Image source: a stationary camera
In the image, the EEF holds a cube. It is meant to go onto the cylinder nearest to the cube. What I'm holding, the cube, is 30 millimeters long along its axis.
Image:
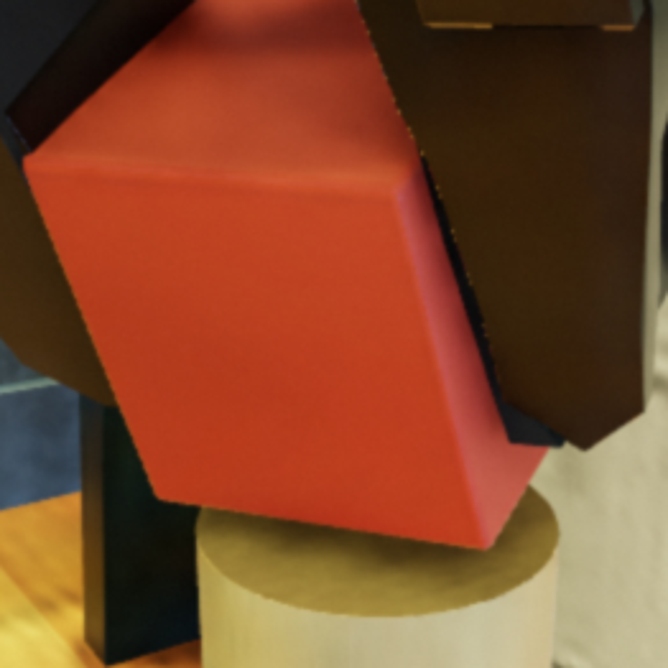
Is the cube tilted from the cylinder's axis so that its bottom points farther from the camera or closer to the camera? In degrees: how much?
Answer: Farther, 12°
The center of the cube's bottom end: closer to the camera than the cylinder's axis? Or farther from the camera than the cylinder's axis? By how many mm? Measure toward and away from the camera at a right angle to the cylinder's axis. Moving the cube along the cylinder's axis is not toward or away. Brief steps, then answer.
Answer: Bottom at (400, 408), cylinder at (380, 523)
Gap along the axis ≈ 8.0 mm
Pushed straight on, it lands at (399, 496)
Its miss has a component of 27.7 px farther from the camera
Scale that way ≈ 5.75 px/mm
Offset = 27.7 / 5.75 = 4.8 mm
Answer: Farther, 4.8 mm
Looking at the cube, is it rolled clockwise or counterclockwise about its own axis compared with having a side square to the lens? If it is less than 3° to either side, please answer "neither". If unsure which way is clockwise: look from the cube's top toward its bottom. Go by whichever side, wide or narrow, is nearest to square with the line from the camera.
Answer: Clockwise
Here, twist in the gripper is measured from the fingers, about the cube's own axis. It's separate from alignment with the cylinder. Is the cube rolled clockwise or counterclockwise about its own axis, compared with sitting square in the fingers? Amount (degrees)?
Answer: Clockwise, 3°
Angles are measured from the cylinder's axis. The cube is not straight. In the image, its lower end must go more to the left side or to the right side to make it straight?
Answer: left
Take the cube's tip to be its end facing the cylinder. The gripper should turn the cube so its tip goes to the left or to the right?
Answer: So the tip goes to the left.
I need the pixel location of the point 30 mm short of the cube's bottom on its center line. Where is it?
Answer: (303, 72)
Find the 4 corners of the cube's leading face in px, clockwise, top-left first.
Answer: (328, 288), (630, 319), (489, 555), (155, 503)
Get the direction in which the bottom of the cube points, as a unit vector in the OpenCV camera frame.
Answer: [0.14, 0.73, 0.67]
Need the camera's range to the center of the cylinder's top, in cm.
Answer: 14.6 cm
